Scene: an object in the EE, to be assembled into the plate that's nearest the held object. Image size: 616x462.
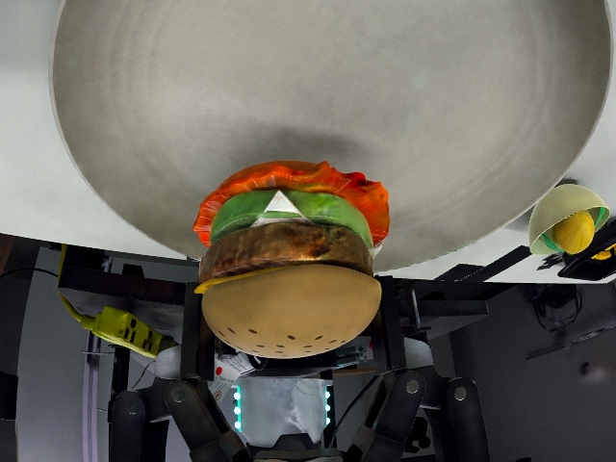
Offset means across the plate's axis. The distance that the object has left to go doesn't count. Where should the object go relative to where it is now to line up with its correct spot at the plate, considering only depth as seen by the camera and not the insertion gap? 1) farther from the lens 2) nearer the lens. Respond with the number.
2
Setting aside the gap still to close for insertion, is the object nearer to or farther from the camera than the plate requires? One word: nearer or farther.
farther
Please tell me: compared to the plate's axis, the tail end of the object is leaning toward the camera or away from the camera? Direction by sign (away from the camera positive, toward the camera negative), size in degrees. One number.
-1
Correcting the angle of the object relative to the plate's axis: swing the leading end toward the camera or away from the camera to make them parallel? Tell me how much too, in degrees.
1 deg toward
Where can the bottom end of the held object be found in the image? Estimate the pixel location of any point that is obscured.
(289, 209)
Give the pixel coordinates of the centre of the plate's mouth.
(352, 169)
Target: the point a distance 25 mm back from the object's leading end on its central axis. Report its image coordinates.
(291, 260)
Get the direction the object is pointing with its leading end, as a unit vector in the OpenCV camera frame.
[-0.05, -0.86, 0.51]
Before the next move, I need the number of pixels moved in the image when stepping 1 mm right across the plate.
2.4
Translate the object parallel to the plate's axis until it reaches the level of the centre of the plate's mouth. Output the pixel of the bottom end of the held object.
(289, 196)
